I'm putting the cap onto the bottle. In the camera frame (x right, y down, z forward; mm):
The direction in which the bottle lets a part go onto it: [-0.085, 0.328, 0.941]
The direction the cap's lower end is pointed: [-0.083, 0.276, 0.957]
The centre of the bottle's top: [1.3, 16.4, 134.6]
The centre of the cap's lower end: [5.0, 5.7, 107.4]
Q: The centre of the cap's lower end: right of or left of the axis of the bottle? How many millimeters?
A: right, 1.1 mm

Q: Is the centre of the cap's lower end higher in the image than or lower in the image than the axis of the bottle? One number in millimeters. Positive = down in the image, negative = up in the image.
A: -1.2

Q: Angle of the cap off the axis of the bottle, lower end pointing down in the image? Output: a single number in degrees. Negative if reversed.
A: -3
